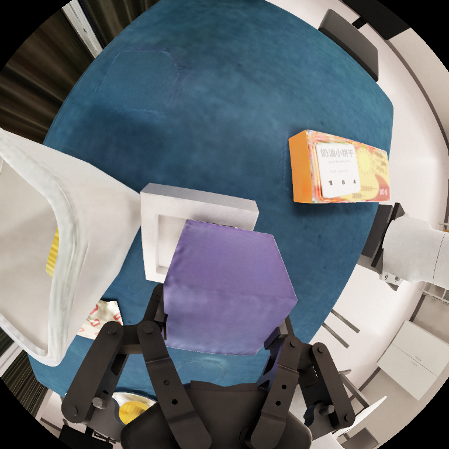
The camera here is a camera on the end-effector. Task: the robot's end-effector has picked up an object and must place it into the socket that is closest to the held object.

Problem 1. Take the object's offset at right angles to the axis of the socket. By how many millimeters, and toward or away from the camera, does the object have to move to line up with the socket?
5 mm away from the camera.
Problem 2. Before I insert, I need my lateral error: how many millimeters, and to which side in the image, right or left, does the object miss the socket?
28 mm, right
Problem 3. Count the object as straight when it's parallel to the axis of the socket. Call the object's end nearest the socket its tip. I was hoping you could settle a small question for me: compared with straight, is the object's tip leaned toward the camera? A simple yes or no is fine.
No
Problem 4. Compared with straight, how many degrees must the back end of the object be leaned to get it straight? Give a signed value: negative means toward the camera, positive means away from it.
+4°
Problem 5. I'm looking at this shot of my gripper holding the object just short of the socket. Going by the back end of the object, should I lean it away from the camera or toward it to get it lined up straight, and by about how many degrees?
Away from the camera, 4°
